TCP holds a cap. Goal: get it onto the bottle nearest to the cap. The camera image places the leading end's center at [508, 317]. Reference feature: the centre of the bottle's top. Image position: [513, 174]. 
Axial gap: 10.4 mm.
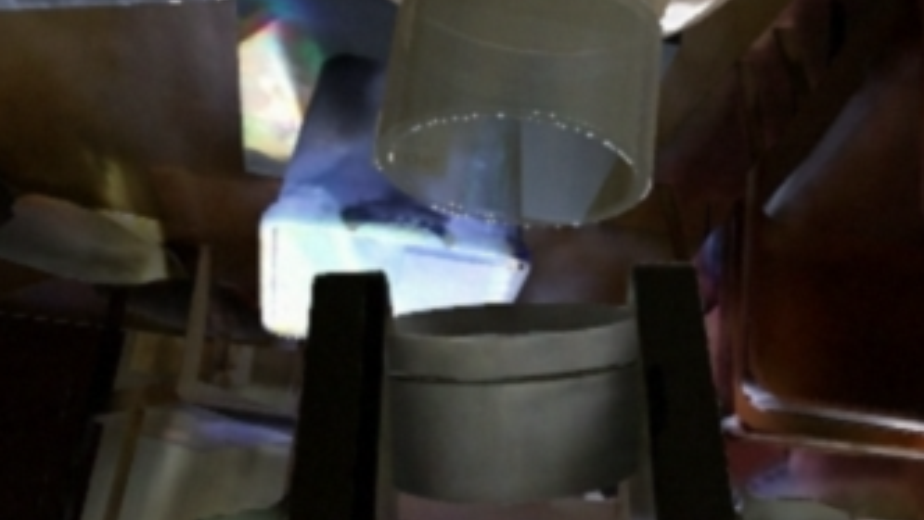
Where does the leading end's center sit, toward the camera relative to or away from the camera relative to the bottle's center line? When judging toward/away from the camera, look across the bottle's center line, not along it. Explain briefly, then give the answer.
Leading end at [508, 317], bottle at [513, 174]
Gap along the axis ≈ 10.4 mm
Pushed straight on, it lands at [519, 220]
Its miss has a component of 45.1 px away from the camera
Scale that way ≈ 4.11 px/mm
Offset = 45.1 / 4.11 = 11.0 mm
Answer: Away
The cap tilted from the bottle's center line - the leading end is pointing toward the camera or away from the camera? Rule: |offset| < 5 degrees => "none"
Toward
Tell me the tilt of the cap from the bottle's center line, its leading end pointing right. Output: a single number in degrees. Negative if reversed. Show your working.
Leading end at [508, 317]
10 mm back along its center line: [512, 418]
If it were straight, that would be at [497, 416]
The difference has a component of 16.0 px right
At about 10.34 px/mm, that's 16.0 / 10.34 = 1.5 mm
Its tail end leans asin(1.5 / 10) = 9° that way, so its leading end points left
Answer: -9
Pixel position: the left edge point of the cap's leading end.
[371, 323]
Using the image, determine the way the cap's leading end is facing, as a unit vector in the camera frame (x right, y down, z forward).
[-0.04, -1.00, -0.05]
